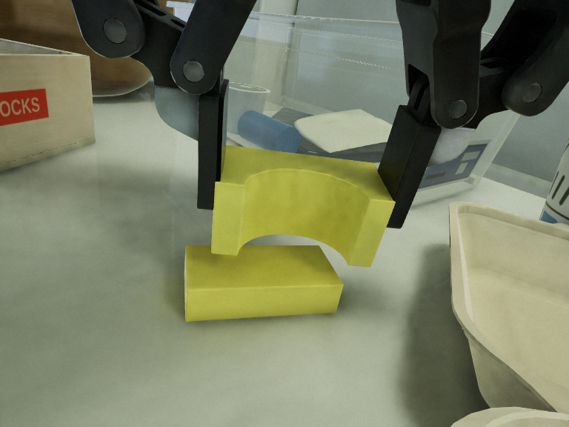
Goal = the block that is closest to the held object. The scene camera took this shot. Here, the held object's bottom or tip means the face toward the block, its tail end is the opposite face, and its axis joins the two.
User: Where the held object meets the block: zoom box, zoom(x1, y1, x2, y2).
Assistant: zoom(150, 90, 480, 420)
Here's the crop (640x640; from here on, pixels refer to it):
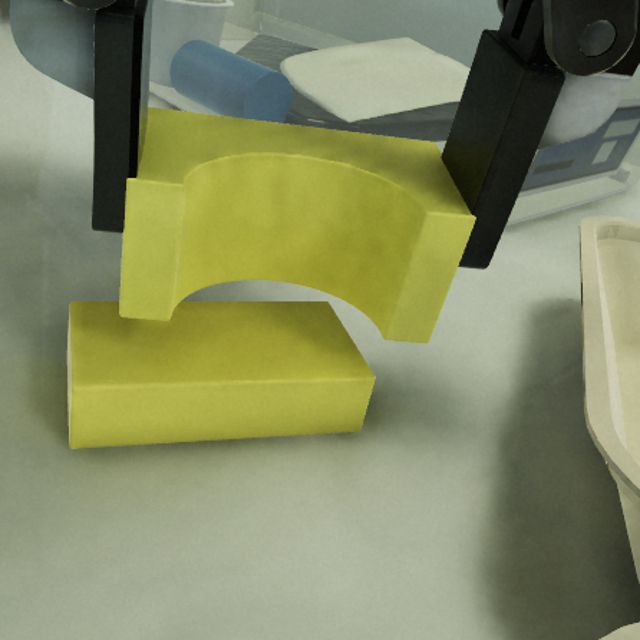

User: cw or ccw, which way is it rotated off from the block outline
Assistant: cw

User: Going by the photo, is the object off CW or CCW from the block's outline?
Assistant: It's off 11° CW.

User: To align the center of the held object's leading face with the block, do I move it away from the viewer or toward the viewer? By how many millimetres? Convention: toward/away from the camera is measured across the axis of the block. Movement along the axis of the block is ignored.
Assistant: Toward, 5 mm

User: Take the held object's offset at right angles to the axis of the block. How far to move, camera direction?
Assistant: 5 mm toward the camera.

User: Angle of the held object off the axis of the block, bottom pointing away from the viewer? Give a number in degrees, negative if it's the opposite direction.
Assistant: 8

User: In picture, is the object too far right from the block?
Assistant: Yes

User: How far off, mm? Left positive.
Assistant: -9 mm

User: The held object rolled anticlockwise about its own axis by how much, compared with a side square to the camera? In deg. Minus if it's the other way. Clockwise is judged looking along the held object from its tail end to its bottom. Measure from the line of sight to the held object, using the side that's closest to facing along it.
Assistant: 10

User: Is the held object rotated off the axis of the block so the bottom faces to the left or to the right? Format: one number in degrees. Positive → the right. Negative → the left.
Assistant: 0
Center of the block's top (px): [219, 337]
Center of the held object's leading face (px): [273, 284]
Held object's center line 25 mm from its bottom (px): [295, 178]
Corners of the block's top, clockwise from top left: [68, 298], [329, 299], [379, 377], [71, 388]
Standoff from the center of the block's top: 12 mm
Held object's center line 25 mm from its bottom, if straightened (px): [296, 171]
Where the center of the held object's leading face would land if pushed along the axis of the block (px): [264, 332]
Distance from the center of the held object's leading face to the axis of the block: 10 mm
